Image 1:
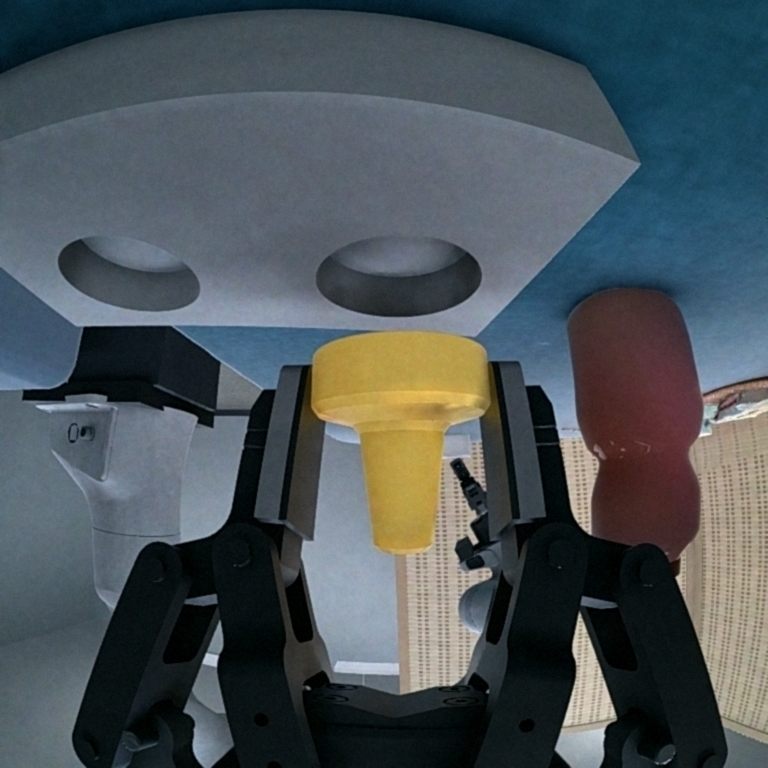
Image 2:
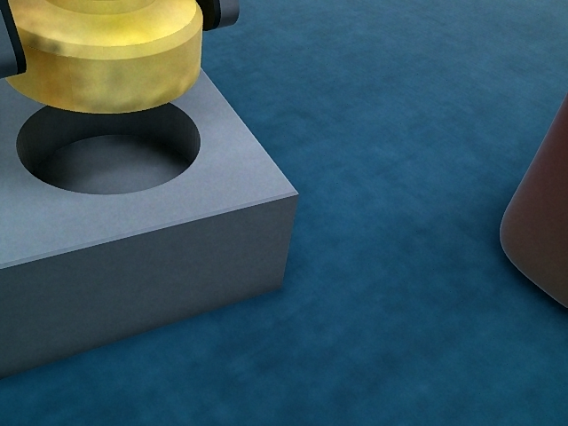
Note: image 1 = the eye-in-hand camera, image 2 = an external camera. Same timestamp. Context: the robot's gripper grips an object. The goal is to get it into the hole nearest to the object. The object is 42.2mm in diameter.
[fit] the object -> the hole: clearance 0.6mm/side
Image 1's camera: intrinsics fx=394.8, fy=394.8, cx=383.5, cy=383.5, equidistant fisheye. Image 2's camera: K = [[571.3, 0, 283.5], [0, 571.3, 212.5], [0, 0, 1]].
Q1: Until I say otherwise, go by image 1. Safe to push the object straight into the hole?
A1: Not yet. Swing the object's tail end 3 degrees towards the camera, pivoting on its leading end. Then slide it straight in.
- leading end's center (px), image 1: (400, 357)
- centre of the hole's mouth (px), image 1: (399, 283)
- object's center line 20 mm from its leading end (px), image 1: (401, 441)
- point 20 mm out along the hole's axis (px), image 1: (400, 356)
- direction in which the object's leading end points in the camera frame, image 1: [-0.01, -0.98, 0.19]
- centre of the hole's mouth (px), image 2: (112, 136)
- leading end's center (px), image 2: (104, 61)
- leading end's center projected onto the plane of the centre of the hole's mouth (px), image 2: (111, 137)
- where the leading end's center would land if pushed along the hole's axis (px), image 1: (398, 283)
